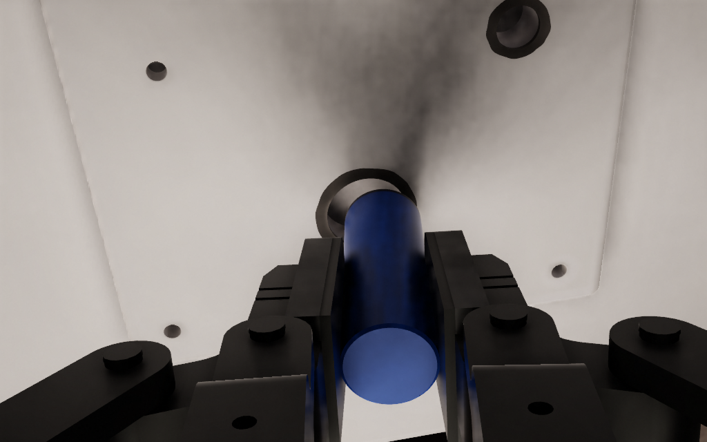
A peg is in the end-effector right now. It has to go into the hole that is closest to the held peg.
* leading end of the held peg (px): x=382, y=222
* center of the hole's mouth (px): x=366, y=213
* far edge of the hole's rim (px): x=378, y=244
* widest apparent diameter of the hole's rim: 80 px
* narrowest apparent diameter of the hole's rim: 66 px
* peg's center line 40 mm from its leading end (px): x=388, y=333
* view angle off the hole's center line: 34°
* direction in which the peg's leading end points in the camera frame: [0.01, -0.46, 0.89]
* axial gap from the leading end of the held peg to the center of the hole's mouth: 4.6 mm
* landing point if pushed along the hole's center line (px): x=378, y=211
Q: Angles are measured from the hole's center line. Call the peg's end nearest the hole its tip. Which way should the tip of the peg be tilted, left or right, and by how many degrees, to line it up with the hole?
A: Left, 8 degrees
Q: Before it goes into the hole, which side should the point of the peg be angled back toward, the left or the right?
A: It should be angled back toward the left.
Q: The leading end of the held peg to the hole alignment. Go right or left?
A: left
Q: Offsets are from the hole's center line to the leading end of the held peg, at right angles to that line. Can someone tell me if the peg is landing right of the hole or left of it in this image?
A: It's landing right of it.
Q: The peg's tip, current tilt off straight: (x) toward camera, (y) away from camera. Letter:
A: y
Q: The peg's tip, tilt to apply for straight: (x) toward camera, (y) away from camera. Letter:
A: x
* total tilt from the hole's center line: 12°
